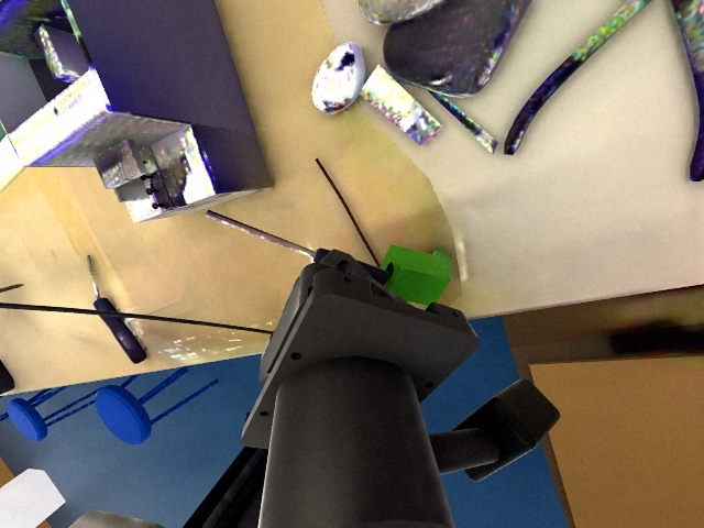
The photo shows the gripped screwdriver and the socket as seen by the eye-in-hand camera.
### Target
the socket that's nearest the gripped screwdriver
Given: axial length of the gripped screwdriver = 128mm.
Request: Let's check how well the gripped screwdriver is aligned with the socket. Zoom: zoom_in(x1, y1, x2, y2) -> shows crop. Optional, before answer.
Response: zoom_in(320, 220, 440, 340)
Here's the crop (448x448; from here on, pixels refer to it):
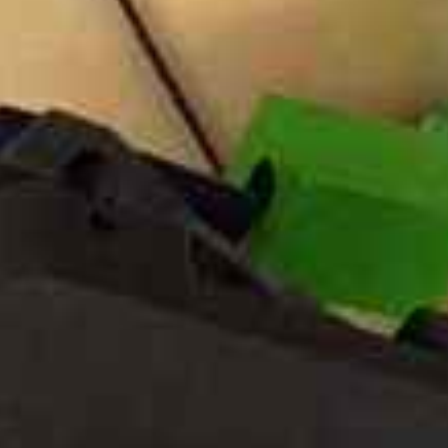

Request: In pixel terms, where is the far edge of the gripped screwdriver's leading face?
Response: (234,219)

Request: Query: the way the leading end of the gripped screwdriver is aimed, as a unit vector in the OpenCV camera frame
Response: [0.91, 0.33, 0.27]

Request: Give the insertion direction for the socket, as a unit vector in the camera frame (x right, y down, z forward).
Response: [0.94, 0.21, 0.26]

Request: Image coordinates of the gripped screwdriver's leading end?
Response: (245,222)

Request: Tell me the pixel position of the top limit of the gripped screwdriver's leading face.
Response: (255,193)

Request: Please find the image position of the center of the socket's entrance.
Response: (258,193)

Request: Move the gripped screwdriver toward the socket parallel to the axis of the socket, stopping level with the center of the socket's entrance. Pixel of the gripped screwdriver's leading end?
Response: (252,223)

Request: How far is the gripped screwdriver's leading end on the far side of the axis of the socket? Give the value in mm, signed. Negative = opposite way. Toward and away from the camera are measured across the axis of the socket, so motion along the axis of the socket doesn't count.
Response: 0

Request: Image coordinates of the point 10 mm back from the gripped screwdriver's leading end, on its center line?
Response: (201,206)

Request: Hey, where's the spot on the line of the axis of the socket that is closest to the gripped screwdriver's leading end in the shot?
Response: (251,191)

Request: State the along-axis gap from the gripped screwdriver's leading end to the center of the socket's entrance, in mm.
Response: 2 mm

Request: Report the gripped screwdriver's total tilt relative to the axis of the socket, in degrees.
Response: 7 degrees
